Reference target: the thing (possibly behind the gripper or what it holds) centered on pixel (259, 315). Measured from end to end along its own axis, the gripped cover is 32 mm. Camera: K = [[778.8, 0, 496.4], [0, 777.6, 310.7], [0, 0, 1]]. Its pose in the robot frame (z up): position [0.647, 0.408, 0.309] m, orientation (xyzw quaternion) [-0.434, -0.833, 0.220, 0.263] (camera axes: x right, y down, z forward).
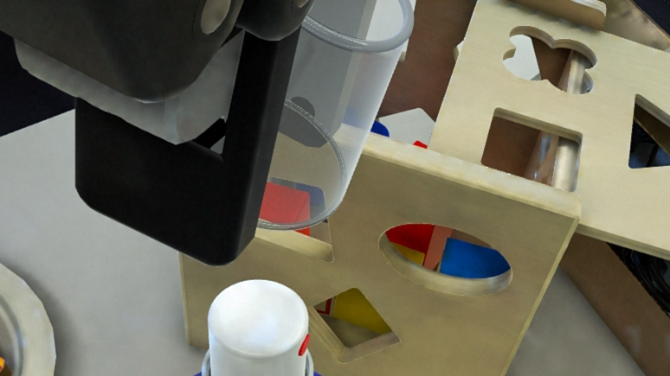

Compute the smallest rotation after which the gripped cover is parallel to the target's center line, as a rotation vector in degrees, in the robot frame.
[16, 6, 0]

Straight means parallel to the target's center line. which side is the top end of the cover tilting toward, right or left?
right

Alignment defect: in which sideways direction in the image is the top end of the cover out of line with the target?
Right

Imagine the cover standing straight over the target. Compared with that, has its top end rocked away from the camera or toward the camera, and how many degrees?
Toward the camera, 6 degrees.

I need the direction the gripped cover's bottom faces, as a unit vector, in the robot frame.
[0.10, -0.27, -0.96]
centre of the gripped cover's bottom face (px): x=260, y=157
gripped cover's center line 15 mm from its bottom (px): x=294, y=84
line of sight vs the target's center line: 36°
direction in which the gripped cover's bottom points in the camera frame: [-0.51, 0.49, 0.71]
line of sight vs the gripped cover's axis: 44°
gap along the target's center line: 38.6 mm
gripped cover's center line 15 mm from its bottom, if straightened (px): x=262, y=70
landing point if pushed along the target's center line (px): x=257, y=315
